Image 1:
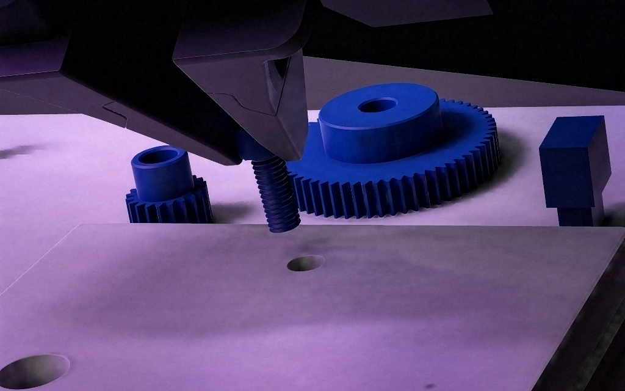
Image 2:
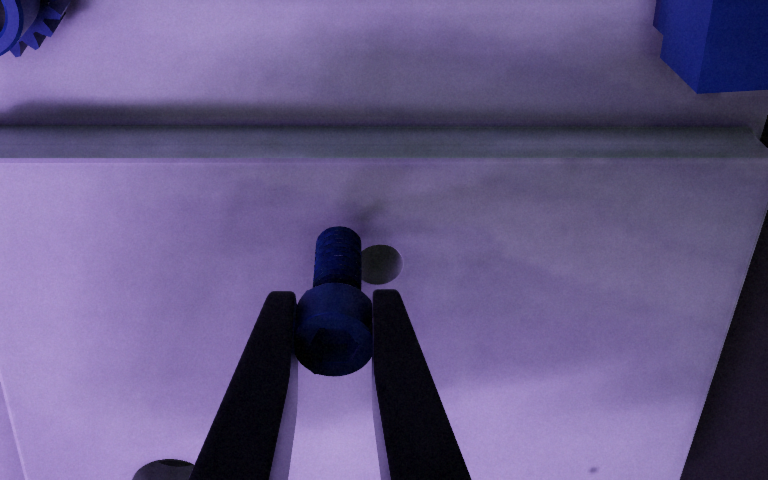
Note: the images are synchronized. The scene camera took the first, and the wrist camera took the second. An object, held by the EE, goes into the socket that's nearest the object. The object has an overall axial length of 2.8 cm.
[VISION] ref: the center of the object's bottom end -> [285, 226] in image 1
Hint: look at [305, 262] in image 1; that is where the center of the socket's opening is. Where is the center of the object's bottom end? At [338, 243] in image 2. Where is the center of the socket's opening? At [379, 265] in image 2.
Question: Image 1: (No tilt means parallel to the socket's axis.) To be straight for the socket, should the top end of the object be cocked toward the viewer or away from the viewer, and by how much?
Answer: Toward the viewer, 2°
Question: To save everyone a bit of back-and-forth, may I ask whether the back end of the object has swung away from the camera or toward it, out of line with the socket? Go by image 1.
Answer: Away
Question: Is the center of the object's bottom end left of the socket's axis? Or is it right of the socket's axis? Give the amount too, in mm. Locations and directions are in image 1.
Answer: left, 3 mm
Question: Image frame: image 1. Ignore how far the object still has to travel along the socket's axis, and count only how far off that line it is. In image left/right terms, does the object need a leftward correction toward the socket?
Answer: No
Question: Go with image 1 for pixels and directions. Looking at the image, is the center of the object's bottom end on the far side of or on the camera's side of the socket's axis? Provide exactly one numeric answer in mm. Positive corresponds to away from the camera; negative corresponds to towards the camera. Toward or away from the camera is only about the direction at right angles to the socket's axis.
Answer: 11
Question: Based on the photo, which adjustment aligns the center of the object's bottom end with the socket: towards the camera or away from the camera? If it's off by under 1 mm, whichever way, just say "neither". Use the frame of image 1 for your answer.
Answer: towards
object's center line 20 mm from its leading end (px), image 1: [265, 150]
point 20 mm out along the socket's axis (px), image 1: [291, 186]
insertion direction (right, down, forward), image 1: [0.16, 0.91, 0.37]
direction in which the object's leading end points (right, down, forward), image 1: [0.23, 0.91, 0.34]
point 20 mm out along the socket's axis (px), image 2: [388, 330]
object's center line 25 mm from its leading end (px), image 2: [334, 330]
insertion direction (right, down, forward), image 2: [-0.09, -0.53, 0.84]
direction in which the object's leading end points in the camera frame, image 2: [-0.01, -0.54, 0.84]
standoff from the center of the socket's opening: 6 mm
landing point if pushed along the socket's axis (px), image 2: [337, 226]
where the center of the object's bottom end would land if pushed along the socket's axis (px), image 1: [289, 247]
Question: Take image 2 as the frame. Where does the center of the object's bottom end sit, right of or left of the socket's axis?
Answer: left
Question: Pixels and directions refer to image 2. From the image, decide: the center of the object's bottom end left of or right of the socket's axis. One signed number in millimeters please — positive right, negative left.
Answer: -7
